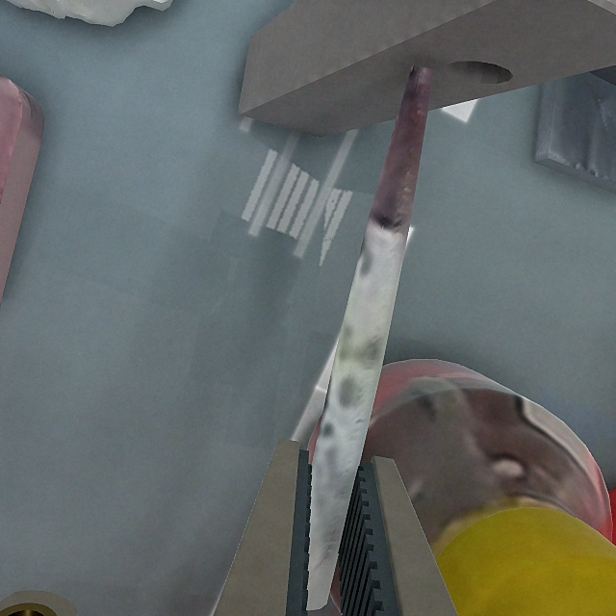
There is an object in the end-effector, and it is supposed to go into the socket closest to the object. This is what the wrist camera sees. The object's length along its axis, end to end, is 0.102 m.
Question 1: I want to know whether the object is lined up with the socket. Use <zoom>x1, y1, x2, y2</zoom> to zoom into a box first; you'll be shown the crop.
<zoom>320, 0, 580, 260</zoom>
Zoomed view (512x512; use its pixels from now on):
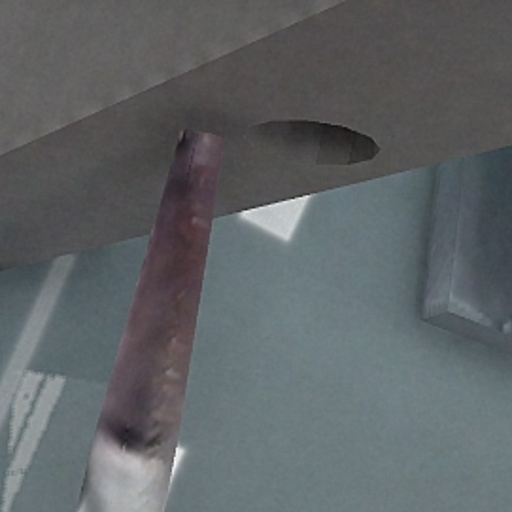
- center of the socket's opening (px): [311, 143]
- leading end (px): [202, 135]
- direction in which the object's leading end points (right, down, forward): [0.19, -0.96, -0.22]
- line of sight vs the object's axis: 80.0 deg
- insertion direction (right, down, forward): [0.18, -0.98, -0.07]
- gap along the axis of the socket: 1.3 mm
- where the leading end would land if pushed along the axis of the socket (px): [205, 119]
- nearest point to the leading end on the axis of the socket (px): [308, 159]
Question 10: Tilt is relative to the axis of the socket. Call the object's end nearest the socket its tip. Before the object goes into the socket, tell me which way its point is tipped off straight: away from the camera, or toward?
Toward
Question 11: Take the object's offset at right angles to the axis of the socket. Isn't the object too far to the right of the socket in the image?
No
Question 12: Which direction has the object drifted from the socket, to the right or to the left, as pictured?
It has drifted to the left.
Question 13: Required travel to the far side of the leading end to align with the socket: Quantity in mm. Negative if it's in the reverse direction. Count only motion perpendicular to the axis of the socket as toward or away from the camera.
2.6
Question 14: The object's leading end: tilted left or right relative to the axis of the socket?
right
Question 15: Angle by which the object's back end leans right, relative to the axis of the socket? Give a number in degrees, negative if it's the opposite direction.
-2.2
